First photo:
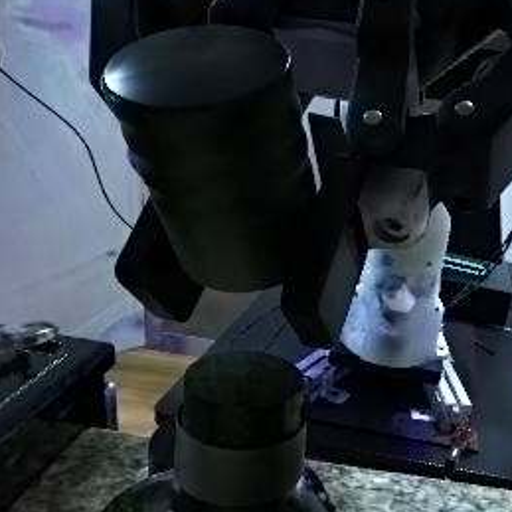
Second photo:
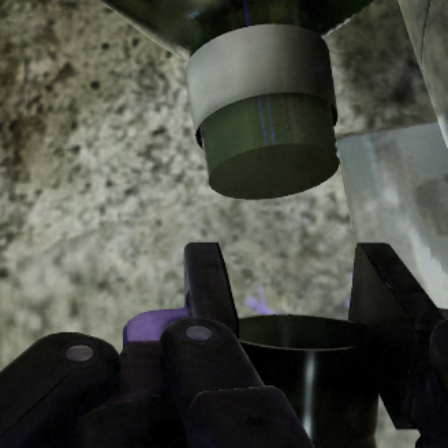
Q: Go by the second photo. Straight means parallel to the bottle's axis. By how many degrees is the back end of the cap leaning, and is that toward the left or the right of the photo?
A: 10°, toward the left.

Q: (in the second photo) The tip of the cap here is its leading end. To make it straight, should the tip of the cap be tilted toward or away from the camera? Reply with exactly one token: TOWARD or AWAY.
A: AWAY
